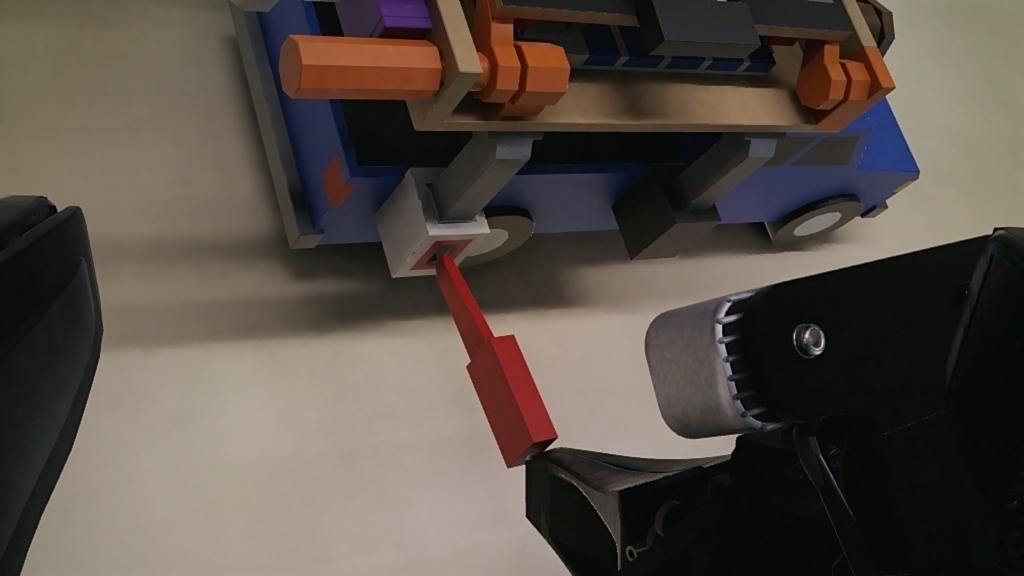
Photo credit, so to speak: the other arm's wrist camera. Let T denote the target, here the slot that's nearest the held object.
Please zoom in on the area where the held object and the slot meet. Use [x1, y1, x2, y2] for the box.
[370, 200, 510, 340]
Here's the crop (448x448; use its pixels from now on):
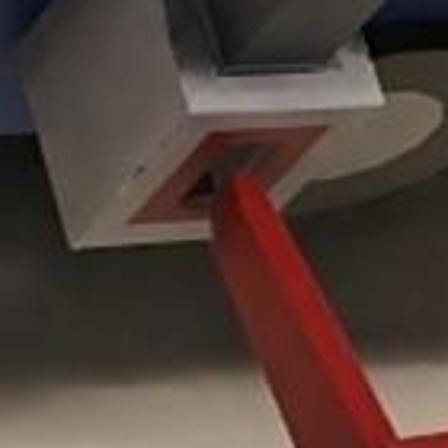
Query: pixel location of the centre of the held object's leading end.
x=227, y=187
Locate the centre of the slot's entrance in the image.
x=227, y=175
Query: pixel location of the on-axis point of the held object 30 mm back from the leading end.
x=334, y=444
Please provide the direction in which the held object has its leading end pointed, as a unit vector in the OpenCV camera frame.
[-0.37, -0.84, 0.40]
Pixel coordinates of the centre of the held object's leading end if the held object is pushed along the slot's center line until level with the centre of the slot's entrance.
x=224, y=175
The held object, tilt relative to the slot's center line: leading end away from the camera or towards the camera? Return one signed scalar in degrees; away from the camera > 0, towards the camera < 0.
4
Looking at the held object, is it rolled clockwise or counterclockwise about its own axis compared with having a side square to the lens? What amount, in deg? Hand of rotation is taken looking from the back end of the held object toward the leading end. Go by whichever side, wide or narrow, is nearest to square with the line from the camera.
Clockwise, 35°
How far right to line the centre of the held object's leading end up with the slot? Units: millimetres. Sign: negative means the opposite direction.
0.3
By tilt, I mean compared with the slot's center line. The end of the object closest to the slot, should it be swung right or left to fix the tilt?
It should be swung right.
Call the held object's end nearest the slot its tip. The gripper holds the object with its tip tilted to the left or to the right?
The tip is tilted to the left.
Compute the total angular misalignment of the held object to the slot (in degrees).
8°
